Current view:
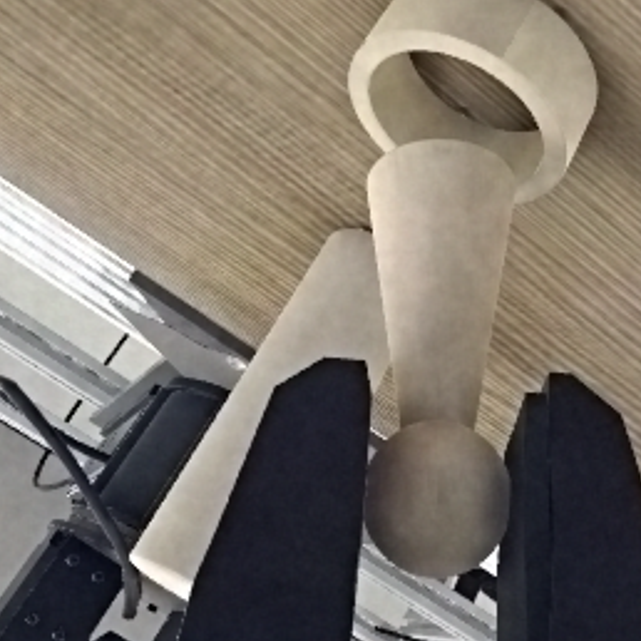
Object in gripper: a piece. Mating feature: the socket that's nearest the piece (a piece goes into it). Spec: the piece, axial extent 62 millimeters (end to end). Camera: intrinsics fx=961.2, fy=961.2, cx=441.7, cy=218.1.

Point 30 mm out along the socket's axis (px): [374, 260]
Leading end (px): [441, 186]
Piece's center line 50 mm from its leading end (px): [436, 482]

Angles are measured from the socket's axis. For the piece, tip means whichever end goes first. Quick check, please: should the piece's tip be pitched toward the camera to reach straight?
Yes

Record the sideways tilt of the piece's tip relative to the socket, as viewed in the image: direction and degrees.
Left, 21.9°

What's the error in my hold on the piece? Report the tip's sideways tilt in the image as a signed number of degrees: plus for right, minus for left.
-21.9°
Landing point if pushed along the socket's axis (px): [473, 130]

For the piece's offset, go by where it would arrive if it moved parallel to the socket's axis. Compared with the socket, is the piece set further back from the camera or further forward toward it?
Further forward

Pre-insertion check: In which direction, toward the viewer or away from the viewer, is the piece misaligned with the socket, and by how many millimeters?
Toward the viewer, 1.6 mm
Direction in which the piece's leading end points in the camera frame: [0.01, -0.80, 0.60]
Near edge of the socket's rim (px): [483, 71]
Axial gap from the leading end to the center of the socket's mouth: 13.0 mm
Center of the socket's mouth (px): [453, 125]
